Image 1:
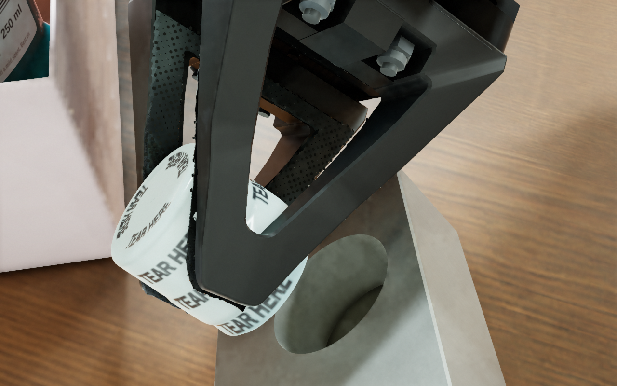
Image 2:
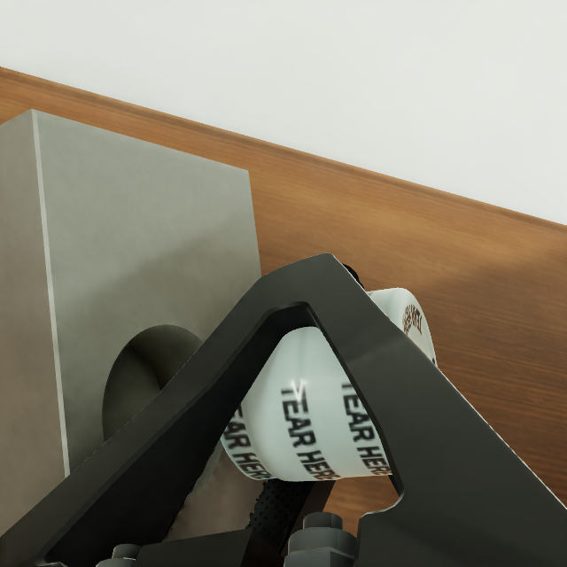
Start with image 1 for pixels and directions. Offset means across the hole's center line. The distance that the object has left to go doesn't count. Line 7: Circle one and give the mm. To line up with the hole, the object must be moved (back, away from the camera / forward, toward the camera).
Forward, toward the camera, 1.9 mm
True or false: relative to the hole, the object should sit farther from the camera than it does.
False
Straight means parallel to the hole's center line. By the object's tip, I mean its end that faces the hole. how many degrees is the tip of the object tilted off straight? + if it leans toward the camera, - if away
+3°
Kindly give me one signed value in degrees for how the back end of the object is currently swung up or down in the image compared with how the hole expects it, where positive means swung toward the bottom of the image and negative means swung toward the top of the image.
+7°
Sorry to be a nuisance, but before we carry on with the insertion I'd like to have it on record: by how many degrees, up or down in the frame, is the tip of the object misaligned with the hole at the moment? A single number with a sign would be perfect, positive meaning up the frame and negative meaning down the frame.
+7°
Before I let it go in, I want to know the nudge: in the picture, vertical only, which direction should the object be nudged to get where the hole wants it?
Up
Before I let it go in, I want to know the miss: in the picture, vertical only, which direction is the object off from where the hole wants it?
Down
